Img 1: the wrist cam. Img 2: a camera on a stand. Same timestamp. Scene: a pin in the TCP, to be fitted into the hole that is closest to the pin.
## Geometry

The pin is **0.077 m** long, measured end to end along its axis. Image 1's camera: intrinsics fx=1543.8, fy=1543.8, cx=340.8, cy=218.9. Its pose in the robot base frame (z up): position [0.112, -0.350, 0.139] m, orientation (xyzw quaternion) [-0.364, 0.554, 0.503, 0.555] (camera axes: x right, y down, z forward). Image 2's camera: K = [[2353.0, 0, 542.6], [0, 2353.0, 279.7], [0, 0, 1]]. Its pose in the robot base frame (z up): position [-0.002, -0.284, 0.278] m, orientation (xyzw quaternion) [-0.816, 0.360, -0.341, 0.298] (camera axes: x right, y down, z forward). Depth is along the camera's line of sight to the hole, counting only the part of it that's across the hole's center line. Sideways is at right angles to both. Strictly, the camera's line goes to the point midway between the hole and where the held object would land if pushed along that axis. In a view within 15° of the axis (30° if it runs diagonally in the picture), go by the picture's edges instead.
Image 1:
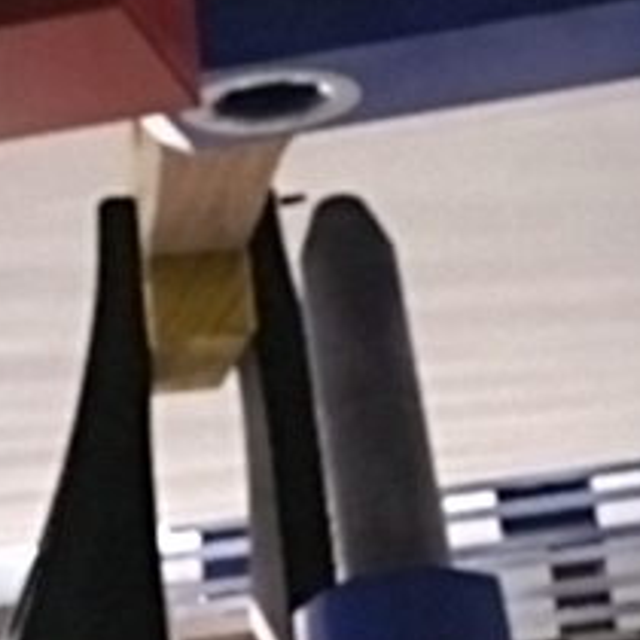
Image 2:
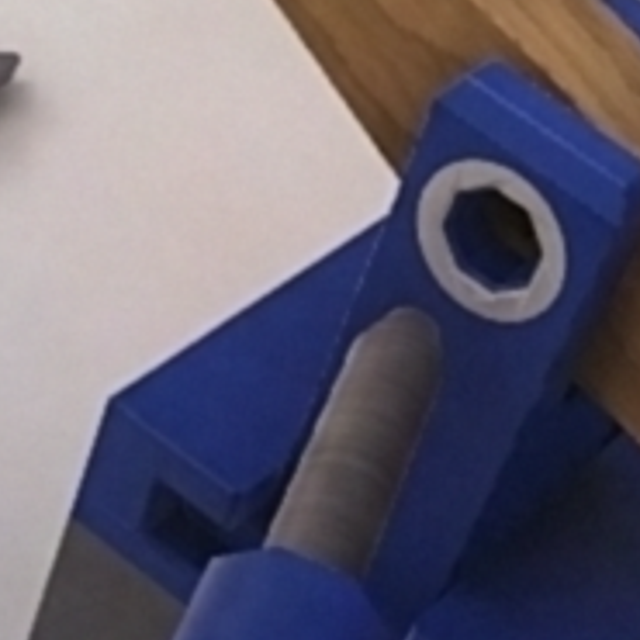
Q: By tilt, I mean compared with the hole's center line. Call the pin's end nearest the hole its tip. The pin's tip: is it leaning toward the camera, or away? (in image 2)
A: away

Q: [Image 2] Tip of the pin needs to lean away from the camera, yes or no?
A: No

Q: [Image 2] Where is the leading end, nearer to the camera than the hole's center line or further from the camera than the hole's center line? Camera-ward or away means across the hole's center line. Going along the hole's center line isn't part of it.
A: Further

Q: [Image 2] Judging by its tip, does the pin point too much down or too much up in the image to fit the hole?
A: up

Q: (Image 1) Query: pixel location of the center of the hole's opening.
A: (270, 102)

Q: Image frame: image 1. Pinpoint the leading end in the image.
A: (339, 206)

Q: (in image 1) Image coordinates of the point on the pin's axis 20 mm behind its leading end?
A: (373, 423)

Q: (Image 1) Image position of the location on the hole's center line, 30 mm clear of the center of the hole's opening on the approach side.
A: (316, 462)

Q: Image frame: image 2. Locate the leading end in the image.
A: (413, 326)

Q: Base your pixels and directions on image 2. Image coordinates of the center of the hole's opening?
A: (490, 241)

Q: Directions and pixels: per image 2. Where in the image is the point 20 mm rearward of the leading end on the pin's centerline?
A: (346, 486)

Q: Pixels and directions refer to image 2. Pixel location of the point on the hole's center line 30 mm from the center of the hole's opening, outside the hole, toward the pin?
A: (284, 389)

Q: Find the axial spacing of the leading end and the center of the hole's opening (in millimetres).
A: 9.9

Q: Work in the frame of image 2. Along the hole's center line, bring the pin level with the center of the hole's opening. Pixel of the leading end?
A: (475, 280)

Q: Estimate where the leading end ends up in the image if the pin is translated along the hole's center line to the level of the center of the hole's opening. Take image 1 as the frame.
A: (323, 92)
